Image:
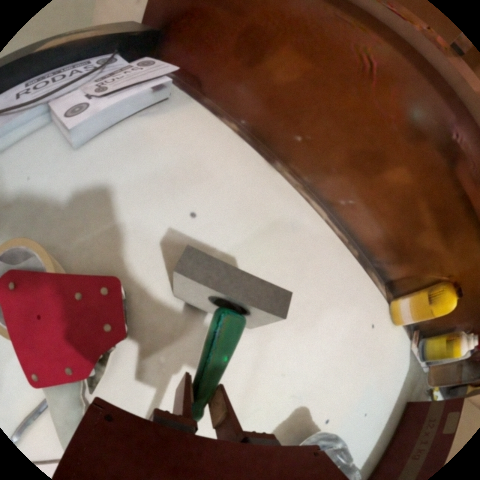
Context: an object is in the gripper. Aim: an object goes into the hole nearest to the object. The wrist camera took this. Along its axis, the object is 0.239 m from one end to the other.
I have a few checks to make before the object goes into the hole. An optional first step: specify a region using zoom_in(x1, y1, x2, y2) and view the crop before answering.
zoom_in(100, 240, 280, 420)
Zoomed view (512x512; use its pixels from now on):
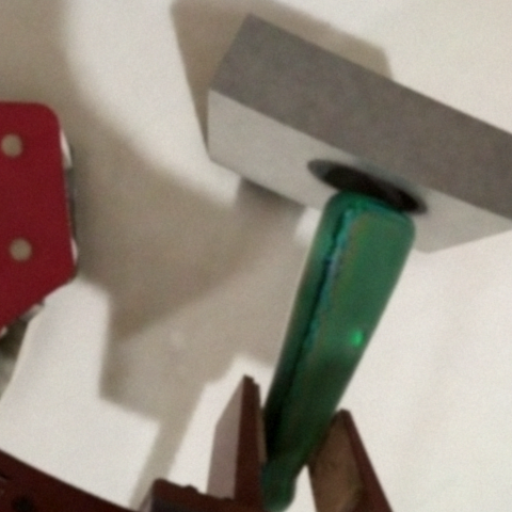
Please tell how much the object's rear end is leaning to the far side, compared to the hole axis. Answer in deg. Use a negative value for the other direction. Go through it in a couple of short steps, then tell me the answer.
If it were straight, the object would be seen about 76° from end-on
It's seen about 77° from end-on
Its rear end leans 77 - 76 = 1° to the far side, so its leading end points to the near side
Answer: 1
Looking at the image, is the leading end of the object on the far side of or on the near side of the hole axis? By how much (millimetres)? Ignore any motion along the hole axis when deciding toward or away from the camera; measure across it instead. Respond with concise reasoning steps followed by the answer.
Leading end at (375, 207), hole at (367, 189)
Gap along the axis ≈ 2.6 mm
Pushed straight in, it lands at (378, 199)
Its miss has a component of 6.2 px to the far side
Scale that way ≈ 0.8 px/mm
Offset = 6.2 / 0.8 = 7.8 mm
Answer: far side, 7.8 mm
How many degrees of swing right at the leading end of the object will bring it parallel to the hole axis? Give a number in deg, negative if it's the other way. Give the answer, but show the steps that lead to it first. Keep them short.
Leading end at (375, 207)
50 mm back along its center line: (321, 351)
If it were straight, that would be at (320, 351)
The difference has a component of 0.5 px right
At about 3.32 px/mm, that's 0.5 / 3.32 = 0.2 mm
Its rear end leans asin(0.2 / 50) = 0° that way
Answer: 0
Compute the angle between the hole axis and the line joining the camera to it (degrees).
75°
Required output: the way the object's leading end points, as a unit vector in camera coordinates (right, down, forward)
[0.32, -0.78, 0.54]
